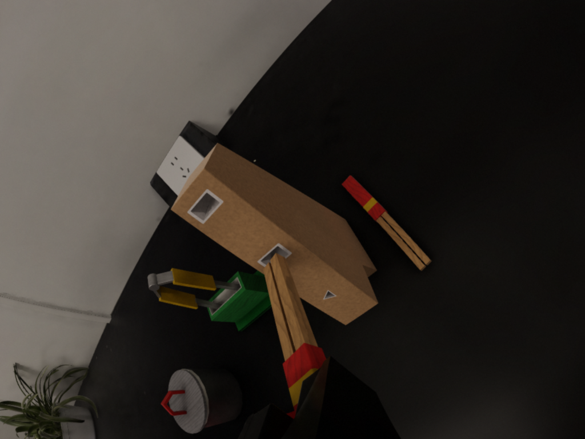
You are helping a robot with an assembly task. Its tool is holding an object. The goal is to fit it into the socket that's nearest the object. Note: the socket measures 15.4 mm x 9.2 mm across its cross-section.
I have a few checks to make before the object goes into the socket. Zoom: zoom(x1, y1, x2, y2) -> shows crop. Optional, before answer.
zoom(210, 220, 320, 330)
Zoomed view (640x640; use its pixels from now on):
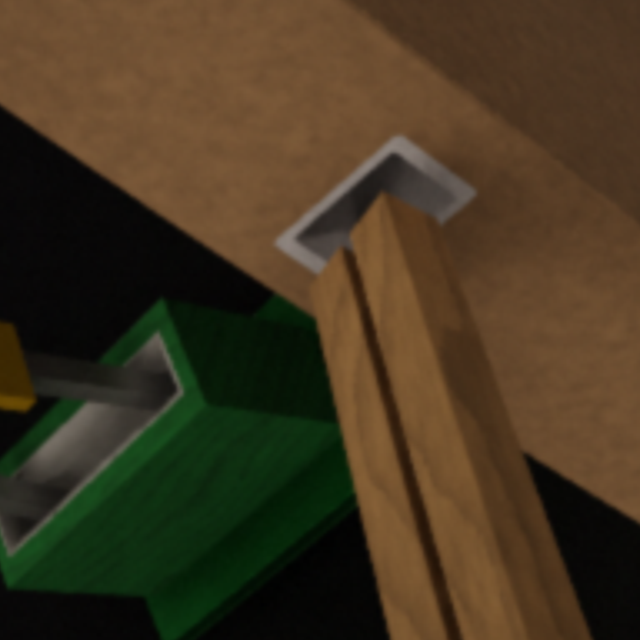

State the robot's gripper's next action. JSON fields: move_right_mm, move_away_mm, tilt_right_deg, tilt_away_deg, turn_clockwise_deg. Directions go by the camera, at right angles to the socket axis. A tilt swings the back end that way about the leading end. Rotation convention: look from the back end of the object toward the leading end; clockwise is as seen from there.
{"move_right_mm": 0.4, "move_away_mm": 2.2, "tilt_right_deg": -7, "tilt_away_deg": 7, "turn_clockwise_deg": 7}
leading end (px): [373, 253]
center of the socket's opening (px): [374, 218]
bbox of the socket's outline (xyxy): [292, 150, 458, 282]
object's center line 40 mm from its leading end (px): [452, 522]
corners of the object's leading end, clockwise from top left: [382, 188], [439, 219], [364, 315], [307, 287]
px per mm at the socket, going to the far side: 7.5
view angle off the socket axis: 39°
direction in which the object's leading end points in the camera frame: [-0.21, -0.41, 0.89]
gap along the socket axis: 8.2 mm
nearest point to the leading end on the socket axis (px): [378, 270]
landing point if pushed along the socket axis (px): [370, 202]
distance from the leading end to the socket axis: 2.2 mm
